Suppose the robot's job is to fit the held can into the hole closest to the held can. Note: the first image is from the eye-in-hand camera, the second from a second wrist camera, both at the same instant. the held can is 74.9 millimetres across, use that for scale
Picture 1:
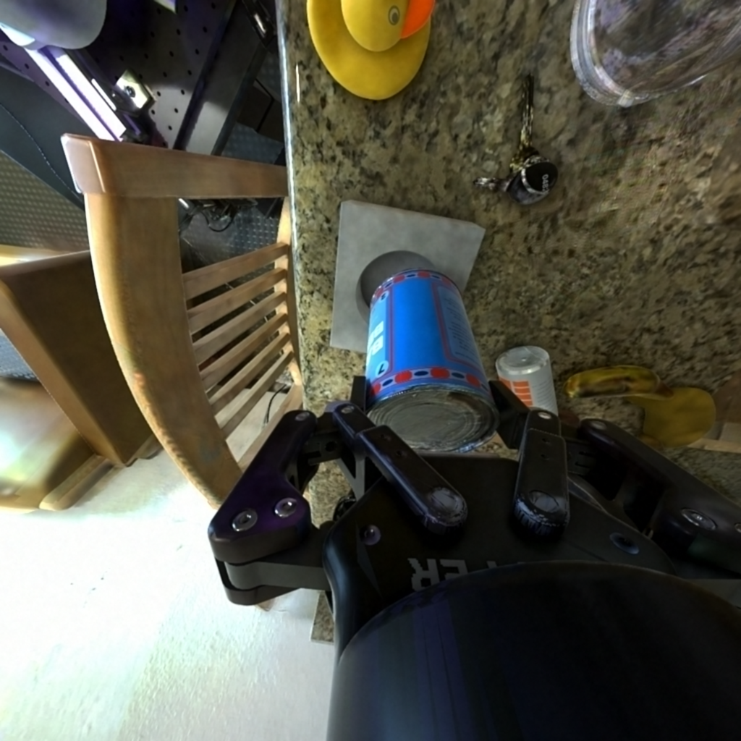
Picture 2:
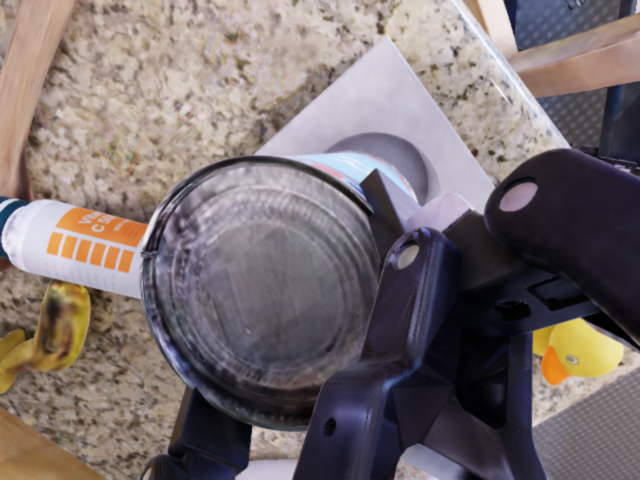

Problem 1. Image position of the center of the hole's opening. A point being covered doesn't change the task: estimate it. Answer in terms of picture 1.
(399, 297)

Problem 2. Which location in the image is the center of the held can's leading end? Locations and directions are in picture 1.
(415, 310)

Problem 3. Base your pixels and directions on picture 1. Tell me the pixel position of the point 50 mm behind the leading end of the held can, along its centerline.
(419, 352)

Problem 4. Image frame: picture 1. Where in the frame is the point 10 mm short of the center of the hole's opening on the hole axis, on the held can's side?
(399, 301)

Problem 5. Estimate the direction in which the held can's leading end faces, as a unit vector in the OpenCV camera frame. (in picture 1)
[0.05, -0.74, 0.67]

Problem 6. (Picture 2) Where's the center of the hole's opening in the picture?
(370, 203)

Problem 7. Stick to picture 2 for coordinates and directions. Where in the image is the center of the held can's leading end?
(347, 223)

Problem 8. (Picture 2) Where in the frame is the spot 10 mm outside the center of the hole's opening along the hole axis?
(372, 208)

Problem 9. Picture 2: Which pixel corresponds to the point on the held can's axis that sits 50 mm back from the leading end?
(323, 246)

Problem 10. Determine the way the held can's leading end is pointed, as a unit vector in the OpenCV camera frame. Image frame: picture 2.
[0.26, -0.23, 0.94]

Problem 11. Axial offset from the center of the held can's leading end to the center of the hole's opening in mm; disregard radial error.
15 mm

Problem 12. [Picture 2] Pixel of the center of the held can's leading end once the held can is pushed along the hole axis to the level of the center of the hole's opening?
(347, 215)

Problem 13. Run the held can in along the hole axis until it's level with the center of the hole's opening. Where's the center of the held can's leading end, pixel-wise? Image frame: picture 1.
(414, 303)

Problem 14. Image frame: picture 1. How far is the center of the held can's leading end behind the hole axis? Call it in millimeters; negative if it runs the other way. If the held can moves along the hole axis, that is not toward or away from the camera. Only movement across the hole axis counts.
7

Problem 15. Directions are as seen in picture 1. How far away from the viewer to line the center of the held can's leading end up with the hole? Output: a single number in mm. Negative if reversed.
-7

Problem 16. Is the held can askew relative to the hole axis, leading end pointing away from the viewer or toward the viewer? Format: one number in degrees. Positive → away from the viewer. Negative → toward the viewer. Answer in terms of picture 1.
-14

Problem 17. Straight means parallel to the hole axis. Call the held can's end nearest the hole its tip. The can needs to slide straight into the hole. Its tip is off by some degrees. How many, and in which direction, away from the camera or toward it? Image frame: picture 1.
14 degrees, toward the camera.

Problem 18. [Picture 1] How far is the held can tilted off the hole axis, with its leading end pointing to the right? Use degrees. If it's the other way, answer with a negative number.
-1

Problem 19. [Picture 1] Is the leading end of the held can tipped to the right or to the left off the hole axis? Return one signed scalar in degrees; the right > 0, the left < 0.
-1
